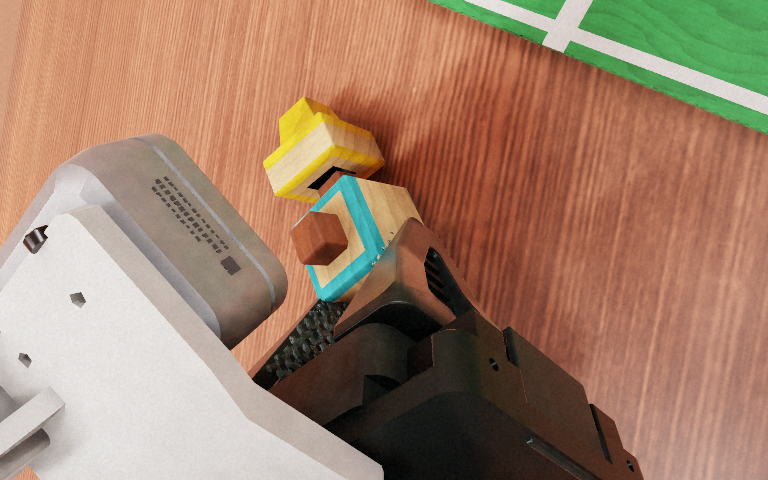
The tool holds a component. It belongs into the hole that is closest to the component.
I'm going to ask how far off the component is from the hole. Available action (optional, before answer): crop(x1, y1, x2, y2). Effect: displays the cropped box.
crop(230, 110, 400, 280)
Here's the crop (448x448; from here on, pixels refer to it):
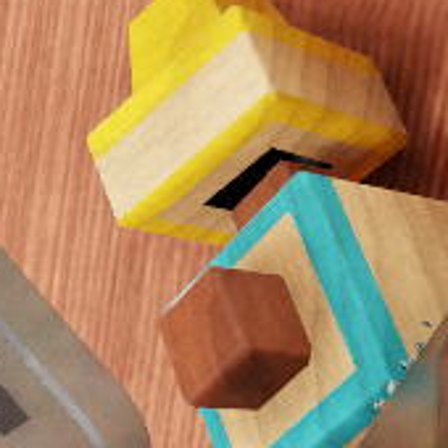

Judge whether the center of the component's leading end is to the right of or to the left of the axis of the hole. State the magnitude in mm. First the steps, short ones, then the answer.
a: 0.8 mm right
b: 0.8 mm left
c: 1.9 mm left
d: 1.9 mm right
Leading end at (286, 189), hole at (269, 185)
Gap along the axis ≈ 1.8 mm
Pushed straight in, it lands at (281, 179)
Its miss has a component of 13.6 px to the right
Scale that way ≈ 7.15 px/mm
Offset = 13.6 / 7.15 = 1.9 mm
Answer: d

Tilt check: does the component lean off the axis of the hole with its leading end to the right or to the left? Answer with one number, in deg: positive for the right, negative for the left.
0

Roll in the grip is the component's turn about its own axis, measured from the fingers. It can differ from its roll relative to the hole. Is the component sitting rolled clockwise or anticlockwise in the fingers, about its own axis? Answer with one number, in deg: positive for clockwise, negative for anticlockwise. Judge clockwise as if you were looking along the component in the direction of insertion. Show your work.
Across its leading end, its midline runs from (258, 218) to (315, 159)
Square in the fingers, that would run from (254, 217) to (319, 160)
So it's rolled about 6° anticlockwise
Answer: -6

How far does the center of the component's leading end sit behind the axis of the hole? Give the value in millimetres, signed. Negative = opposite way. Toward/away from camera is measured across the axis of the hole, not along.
-0.2

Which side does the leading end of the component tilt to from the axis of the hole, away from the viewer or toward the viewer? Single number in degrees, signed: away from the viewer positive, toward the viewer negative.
5

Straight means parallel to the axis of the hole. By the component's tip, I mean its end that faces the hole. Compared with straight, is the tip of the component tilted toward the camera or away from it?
The tip is tilted 5° away from the camera.

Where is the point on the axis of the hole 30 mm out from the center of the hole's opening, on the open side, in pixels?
(348, 370)

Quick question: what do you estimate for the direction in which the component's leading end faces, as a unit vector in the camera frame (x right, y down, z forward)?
[-0.37, -0.83, 0.42]

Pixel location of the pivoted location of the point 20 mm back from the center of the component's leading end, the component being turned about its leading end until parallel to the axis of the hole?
(338, 311)
